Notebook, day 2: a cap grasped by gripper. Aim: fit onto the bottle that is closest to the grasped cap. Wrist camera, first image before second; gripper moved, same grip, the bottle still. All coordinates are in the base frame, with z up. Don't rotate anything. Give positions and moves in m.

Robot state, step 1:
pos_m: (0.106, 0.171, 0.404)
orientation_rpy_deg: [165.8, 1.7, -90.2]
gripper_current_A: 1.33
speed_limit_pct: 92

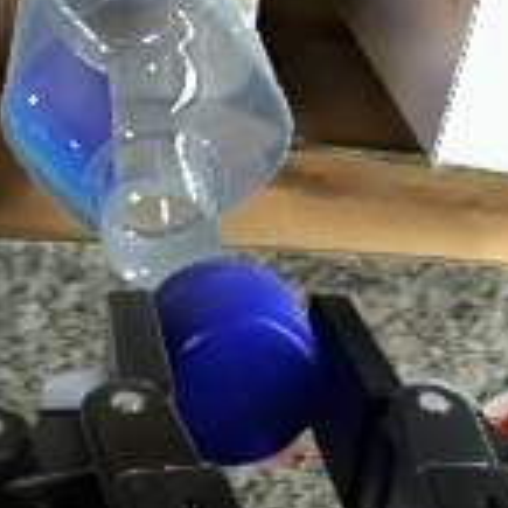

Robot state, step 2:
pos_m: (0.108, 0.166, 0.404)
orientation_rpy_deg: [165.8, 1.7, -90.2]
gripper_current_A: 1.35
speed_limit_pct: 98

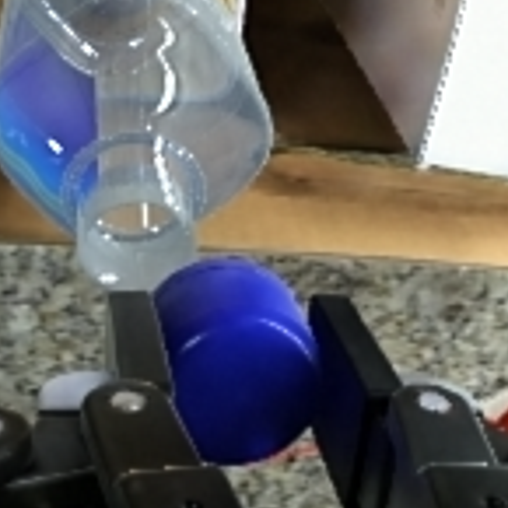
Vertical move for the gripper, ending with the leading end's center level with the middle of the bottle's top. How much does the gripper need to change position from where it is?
(0.000, 0.000, -0.032)

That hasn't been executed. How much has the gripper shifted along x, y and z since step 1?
(0.002, -0.005, 0.000)
